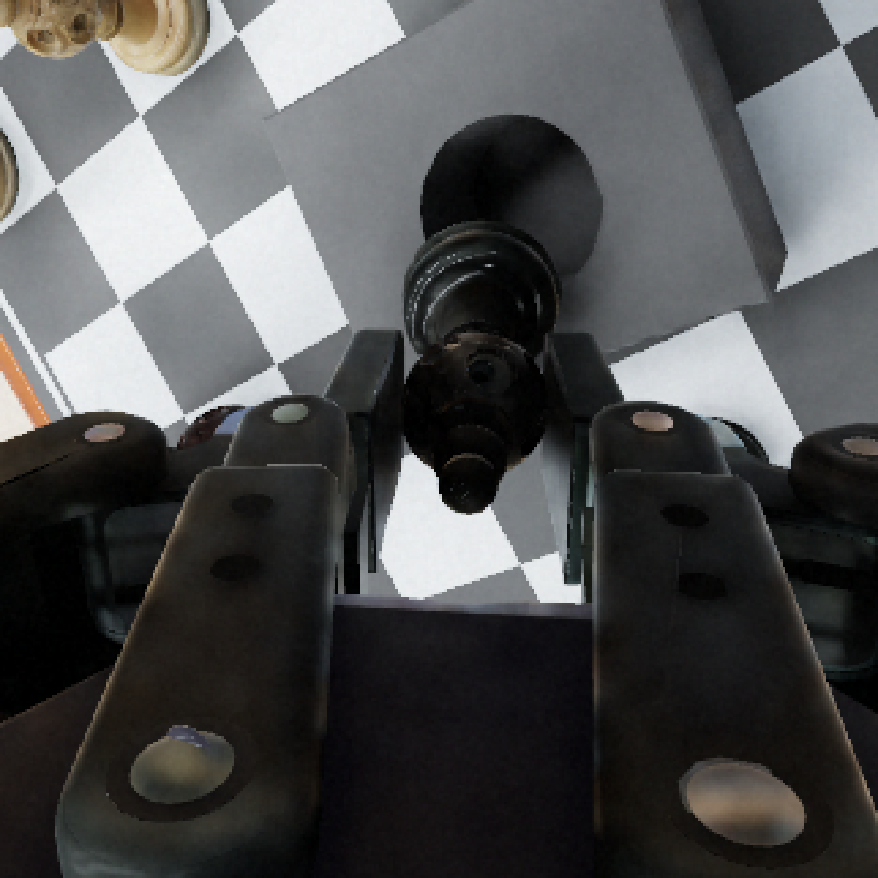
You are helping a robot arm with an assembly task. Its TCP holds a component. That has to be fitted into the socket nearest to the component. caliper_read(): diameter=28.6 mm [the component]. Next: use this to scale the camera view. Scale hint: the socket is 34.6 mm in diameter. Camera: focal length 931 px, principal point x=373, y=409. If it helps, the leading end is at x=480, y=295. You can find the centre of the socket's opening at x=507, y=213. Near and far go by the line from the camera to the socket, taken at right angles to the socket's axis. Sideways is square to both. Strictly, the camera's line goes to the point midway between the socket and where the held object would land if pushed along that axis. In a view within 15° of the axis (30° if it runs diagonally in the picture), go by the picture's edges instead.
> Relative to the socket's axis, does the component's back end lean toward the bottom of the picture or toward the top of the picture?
Down
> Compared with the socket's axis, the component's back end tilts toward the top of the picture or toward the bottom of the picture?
Down
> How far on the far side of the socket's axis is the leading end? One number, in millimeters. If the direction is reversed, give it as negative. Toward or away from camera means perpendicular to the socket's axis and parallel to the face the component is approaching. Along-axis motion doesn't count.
8.8
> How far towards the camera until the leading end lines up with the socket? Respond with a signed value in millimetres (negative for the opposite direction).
8.8
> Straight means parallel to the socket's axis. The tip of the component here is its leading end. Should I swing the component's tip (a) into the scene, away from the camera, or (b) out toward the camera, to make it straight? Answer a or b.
b
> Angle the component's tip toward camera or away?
toward
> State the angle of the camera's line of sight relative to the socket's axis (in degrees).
18.9°
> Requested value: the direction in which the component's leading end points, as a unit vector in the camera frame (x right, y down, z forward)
[0.11, -0.47, 0.88]
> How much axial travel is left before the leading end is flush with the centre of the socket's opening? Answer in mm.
7.3 mm
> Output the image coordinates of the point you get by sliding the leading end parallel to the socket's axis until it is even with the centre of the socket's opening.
x=493, y=288
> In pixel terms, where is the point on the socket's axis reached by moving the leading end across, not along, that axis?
x=494, y=218
